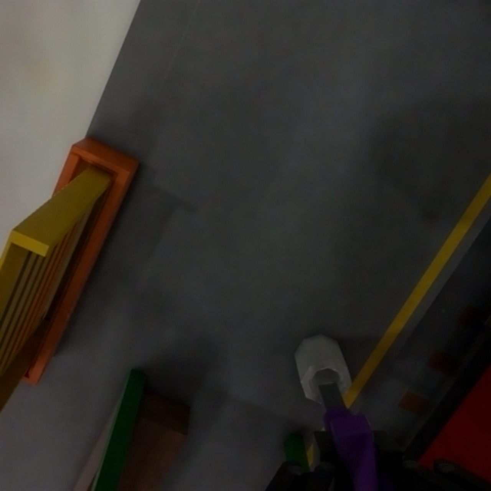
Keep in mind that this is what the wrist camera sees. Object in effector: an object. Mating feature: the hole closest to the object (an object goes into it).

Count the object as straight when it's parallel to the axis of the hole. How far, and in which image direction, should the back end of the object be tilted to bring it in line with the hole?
2° to the left

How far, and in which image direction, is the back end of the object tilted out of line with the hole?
2° to the right

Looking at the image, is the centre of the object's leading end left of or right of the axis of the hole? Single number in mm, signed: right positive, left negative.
-1

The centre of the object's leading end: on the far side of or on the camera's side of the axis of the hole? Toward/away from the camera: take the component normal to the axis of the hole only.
Camera's side

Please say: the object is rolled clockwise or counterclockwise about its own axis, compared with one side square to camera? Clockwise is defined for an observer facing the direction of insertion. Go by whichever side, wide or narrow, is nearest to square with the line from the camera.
Clockwise

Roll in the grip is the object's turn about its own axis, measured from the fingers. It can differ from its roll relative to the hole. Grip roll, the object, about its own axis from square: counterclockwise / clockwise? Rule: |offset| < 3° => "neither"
Counterclockwise

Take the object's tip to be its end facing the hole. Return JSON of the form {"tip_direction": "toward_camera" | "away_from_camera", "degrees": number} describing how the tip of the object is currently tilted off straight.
{"tip_direction": "away_from_camera", "degrees": 6}

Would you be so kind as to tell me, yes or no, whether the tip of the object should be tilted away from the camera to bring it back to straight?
No
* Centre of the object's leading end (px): (327, 388)
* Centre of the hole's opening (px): (326, 382)
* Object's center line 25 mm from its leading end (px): (338, 420)
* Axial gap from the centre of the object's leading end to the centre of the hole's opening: 11 mm
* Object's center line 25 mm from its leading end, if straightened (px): (338, 426)
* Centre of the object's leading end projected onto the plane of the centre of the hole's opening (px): (322, 374)
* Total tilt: 6°
